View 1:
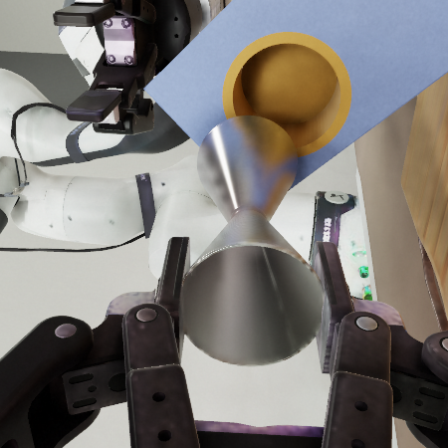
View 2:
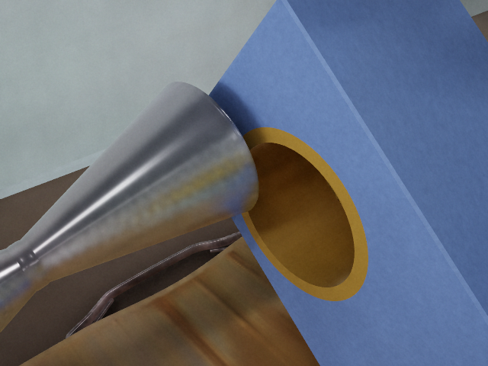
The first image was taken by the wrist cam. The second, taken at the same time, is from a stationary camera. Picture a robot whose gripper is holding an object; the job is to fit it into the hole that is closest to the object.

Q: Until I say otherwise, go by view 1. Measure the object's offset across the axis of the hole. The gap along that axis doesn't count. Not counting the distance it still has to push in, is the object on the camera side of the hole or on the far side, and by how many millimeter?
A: On the far side, 32 mm.
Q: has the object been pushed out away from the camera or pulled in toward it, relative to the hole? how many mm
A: pushed out away from the camera, 32 mm
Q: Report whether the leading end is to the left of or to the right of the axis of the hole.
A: left
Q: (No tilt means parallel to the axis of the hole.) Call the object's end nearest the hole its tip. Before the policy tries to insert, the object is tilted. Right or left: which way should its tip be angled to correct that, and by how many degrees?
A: Right, 6 degrees
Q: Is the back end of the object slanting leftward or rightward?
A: It slants rightward.
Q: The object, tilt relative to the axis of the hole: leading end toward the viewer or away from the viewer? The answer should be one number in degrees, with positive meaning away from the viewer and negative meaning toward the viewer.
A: 3
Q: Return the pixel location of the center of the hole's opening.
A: (285, 98)
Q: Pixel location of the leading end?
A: (247, 164)
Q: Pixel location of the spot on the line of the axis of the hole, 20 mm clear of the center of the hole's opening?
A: (284, 111)
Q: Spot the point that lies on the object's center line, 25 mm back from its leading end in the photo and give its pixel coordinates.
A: (247, 184)
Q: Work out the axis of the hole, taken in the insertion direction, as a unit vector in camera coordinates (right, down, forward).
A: [0.15, -0.48, 0.87]
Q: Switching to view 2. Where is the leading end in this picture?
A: (207, 149)
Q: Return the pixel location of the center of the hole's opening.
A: (292, 216)
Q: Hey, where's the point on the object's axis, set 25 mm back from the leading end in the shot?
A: (144, 190)
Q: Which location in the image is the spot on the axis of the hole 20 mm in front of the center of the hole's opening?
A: (242, 247)
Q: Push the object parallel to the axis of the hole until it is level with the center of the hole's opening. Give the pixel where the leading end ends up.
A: (225, 140)
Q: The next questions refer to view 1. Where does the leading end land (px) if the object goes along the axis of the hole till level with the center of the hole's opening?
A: (248, 158)
